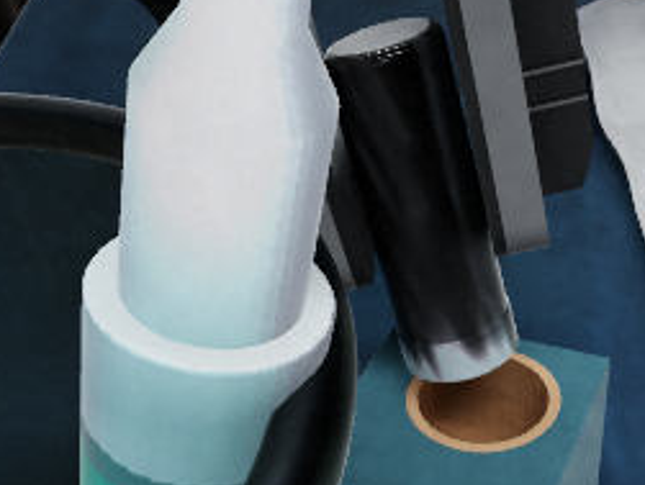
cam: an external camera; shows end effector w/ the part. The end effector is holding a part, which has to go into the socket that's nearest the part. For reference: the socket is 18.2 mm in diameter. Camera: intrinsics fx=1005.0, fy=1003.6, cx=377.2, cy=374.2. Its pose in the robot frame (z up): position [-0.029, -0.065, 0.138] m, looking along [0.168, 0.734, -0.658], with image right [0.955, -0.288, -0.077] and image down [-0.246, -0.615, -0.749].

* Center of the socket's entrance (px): x=482, y=396
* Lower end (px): x=461, y=350
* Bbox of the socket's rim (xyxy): [417, 354, 549, 443]
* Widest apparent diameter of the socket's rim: 132 px
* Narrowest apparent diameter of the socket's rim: 89 px
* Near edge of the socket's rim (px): x=484, y=443
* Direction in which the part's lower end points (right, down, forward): [0.26, 0.82, 0.51]
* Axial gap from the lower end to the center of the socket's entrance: 4.7 mm
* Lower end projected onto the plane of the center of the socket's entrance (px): x=462, y=376
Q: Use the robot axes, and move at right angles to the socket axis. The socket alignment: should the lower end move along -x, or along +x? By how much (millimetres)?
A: +x, 1.1 mm
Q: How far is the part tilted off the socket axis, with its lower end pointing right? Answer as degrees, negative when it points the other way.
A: 11
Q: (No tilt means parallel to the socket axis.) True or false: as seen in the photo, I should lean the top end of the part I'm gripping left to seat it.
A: False
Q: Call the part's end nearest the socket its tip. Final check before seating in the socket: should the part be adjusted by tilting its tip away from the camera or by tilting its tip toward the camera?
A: It should be adjusted by tilting its tip 9° away from the camera.
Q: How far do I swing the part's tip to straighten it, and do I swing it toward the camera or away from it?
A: 9°, away from the camera
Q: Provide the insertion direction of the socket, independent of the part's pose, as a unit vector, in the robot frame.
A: [0.00, 0.00, -1.00]
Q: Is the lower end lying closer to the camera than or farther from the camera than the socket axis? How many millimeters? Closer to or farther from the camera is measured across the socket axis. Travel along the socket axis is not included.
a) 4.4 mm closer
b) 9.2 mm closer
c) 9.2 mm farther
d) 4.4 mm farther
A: d
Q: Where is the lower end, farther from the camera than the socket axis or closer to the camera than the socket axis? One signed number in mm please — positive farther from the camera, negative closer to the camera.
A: 4.4
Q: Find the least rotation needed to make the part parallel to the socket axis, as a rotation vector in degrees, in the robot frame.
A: [12, 8, 0]
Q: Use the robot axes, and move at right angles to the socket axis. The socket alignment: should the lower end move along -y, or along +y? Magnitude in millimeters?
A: -y, 5.1 mm
